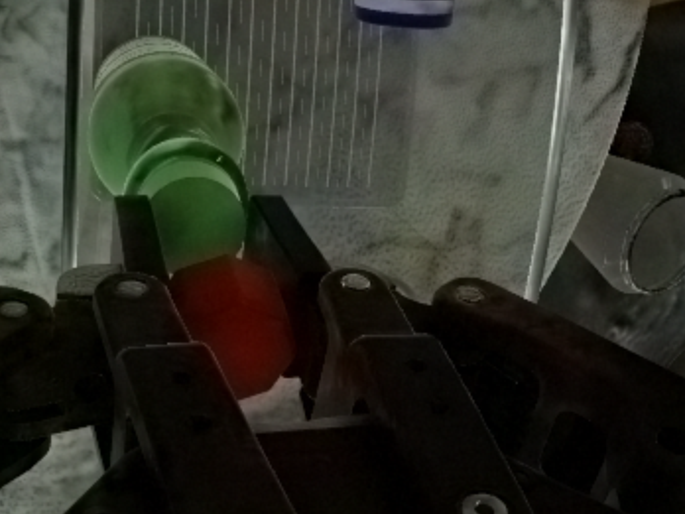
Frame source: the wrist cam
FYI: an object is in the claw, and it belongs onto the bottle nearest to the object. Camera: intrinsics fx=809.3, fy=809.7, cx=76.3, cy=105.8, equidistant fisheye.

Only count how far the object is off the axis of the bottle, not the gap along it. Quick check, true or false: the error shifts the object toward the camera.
False
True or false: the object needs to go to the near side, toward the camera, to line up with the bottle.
True
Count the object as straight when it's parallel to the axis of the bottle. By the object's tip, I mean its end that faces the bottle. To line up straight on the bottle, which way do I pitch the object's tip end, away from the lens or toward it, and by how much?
Away from the lens, 14°
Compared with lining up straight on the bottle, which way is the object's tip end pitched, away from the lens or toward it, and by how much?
Toward the lens, 14°
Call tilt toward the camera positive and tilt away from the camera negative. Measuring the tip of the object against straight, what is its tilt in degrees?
+14°
